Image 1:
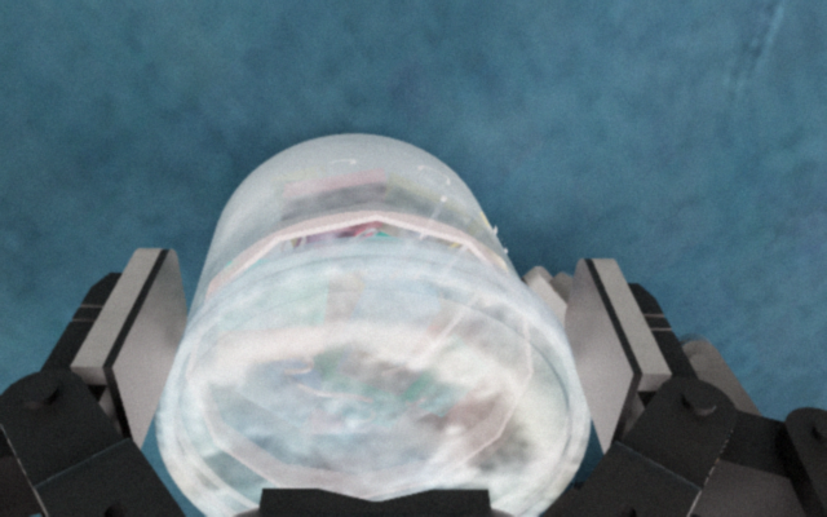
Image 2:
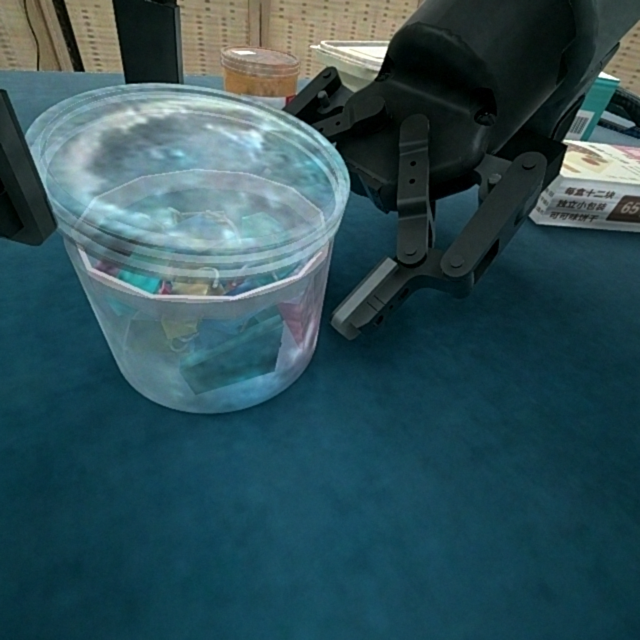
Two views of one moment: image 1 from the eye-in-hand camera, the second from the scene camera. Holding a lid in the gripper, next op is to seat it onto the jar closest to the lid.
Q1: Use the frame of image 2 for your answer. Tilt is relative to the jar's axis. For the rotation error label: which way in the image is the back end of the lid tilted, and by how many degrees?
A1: Right, 4°
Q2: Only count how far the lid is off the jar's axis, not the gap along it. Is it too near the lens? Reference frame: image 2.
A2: No
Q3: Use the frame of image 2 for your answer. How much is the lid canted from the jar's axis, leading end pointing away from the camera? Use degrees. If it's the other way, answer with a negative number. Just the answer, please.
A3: 7
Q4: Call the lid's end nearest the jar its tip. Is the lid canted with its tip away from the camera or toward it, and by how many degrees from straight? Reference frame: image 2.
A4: Tip away from the camera, 7°
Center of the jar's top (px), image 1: [365, 374]
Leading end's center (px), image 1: [376, 407]
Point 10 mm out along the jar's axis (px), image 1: [368, 398]
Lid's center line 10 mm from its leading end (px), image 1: [375, 439]
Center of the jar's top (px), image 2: [210, 220]
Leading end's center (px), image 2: [206, 182]
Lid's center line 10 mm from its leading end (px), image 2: [205, 155]
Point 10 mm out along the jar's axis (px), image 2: [208, 196]
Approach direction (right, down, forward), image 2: [-0.12, 0.70, 0.70]
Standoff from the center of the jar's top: 14.4 mm
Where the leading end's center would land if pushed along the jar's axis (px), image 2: [210, 218]
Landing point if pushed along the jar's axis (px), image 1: [372, 372]
